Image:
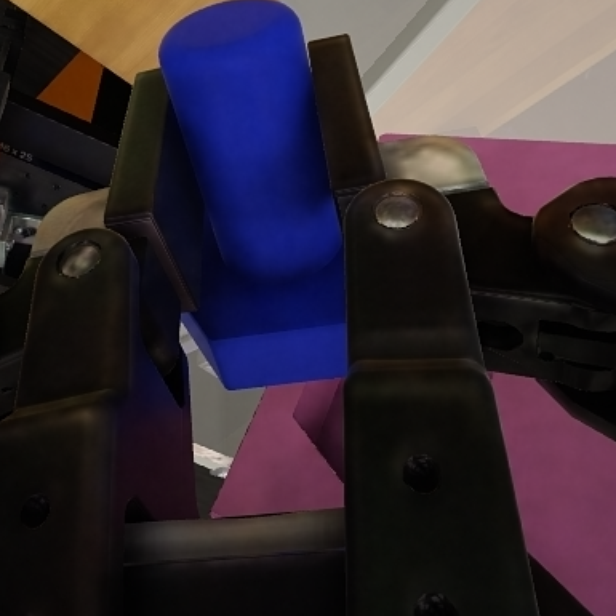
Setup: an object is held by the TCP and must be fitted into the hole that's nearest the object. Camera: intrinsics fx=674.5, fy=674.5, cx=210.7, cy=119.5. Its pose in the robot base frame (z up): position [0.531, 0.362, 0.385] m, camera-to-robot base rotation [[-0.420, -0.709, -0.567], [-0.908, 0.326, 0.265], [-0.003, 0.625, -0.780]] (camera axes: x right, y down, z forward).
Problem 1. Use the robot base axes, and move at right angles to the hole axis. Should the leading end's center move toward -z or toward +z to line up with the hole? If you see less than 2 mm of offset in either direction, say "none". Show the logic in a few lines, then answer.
Move to the right ≈ 5.9 mm, along [0.00, -0.95, -0.32]
Move away from the viewer ≈ 5.1 mm, along [0.00, 0.32, -0.95]
z: 5.9 × -0.32 + 5.1 × -0.95 = -6.7 mm
Answer: -z
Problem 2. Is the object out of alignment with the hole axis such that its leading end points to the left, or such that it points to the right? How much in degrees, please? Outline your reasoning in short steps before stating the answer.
Leading end at (294, 288)
50 mm back along its center line: (234, 61)
If it were straight, that would be at (178, 100)
The difference has a component of 68.9 px to the right
At about 6.5 px/mm, that's 68.9 / 6.5 = 10.6 mm
Its back end leans asin(10.6 / 50) = 12° that way, so its leading end points to the left
Answer: left, 12°
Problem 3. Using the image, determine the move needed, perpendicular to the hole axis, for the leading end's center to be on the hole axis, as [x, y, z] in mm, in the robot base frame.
[0.0, -4.0, -6.7]
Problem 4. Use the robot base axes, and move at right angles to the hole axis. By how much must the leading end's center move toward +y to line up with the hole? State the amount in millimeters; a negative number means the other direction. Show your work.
Move to the right ≈ 5.9 mm, along [0.00, -0.95, -0.32]
Move away from the viewer ≈ 5.1 mm, along [0.00, 0.32, -0.95]
y: 5.9 × -0.95 + 5.1 × 0.32 = -4.0 mm
Answer: -4.0
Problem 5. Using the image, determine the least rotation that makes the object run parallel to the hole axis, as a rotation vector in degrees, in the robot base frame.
[0, -8, 10]
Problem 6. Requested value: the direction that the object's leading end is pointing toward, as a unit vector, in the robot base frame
[-0.97, 0.18, 0.13]
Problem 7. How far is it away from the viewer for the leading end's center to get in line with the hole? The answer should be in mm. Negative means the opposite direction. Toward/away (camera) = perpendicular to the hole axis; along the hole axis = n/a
5.1
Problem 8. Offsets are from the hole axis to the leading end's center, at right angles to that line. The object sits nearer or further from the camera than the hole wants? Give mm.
Nearer, 5.1 mm.
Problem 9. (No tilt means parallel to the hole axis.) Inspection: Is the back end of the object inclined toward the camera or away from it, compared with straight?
The back end is inclined 4° away from the camera.
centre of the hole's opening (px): (388, 394)
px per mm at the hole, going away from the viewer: 3.9
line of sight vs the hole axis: 30°
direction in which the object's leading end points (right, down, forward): [0.25, 0.83, 0.49]
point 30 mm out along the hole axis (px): (352, 330)
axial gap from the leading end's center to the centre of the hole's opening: 58.1 mm
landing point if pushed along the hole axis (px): (378, 424)
